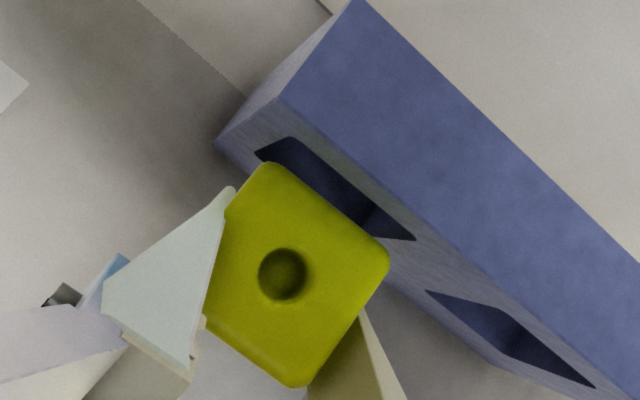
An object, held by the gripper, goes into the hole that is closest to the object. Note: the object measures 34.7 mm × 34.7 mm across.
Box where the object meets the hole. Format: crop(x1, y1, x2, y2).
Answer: crop(110, 30, 480, 400)
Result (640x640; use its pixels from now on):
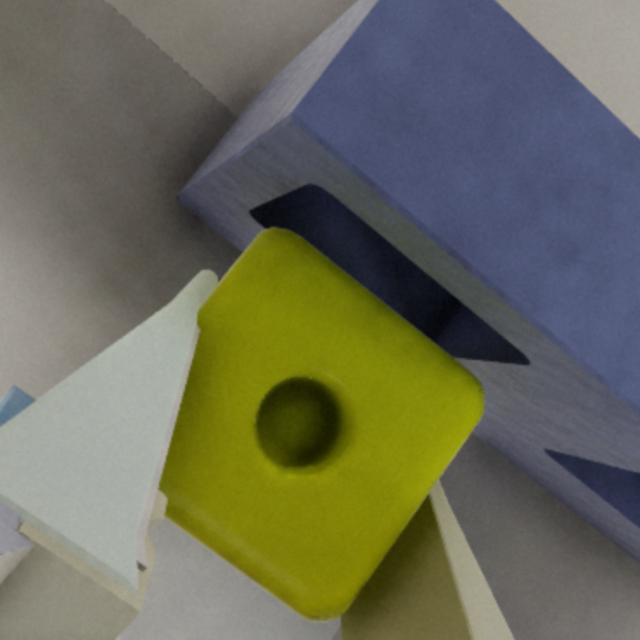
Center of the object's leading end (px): (361, 312)
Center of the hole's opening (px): (377, 281)
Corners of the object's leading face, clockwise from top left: (278, 213), (502, 392), (422, 386), (248, 249)
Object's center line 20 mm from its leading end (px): (270, 433)
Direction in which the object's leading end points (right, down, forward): [0.59, -0.78, 0.19]
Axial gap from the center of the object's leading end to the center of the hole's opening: 4.8 mm
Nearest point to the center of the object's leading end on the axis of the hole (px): (357, 310)
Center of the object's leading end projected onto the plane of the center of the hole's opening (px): (381, 284)
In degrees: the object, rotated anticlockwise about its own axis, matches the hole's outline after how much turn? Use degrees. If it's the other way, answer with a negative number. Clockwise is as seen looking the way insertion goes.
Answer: -8
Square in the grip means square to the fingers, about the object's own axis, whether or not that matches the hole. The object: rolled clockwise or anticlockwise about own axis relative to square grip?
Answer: Anticlockwise
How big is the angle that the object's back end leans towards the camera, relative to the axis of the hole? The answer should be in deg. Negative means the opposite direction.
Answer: -1
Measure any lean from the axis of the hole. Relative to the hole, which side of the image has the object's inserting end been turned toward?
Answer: Right
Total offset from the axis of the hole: 0.6 mm
